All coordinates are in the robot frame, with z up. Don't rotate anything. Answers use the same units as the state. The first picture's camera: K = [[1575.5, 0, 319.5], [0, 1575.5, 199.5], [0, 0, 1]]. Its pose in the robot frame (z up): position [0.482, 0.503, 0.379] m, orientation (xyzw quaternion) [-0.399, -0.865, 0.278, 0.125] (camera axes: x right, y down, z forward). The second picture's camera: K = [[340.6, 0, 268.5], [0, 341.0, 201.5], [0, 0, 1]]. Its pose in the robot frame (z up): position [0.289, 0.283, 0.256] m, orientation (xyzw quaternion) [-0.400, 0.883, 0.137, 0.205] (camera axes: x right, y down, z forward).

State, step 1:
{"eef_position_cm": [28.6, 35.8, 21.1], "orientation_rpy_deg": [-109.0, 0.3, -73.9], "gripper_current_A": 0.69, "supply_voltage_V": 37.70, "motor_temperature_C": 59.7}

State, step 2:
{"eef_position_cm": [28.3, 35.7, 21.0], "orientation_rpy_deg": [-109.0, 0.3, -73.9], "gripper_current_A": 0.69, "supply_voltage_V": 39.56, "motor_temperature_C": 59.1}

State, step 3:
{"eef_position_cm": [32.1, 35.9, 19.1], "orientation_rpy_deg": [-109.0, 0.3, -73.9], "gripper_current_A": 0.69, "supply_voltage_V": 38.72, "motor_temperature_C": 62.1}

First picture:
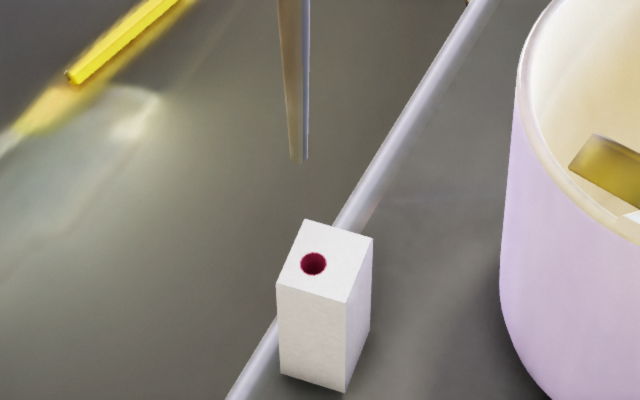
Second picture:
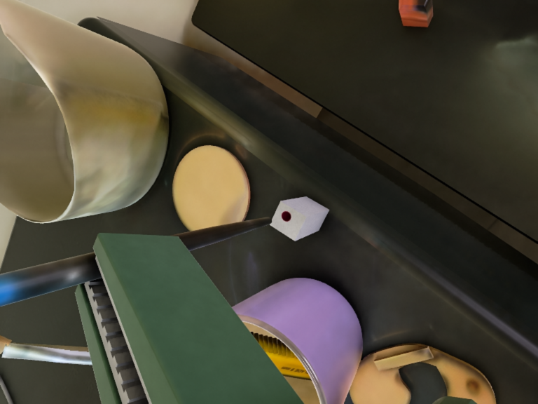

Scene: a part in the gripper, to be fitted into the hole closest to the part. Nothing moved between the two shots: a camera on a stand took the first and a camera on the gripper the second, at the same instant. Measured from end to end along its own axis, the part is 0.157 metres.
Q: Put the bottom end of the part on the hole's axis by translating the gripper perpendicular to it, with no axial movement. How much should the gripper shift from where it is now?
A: [0.3, 0.6, 0.0]
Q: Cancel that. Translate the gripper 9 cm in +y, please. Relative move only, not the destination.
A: [0.0, 9.0, 0.0]
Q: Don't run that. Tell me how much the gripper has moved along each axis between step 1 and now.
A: [3.5, 0.1, -2.0]
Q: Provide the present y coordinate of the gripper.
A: 35.9
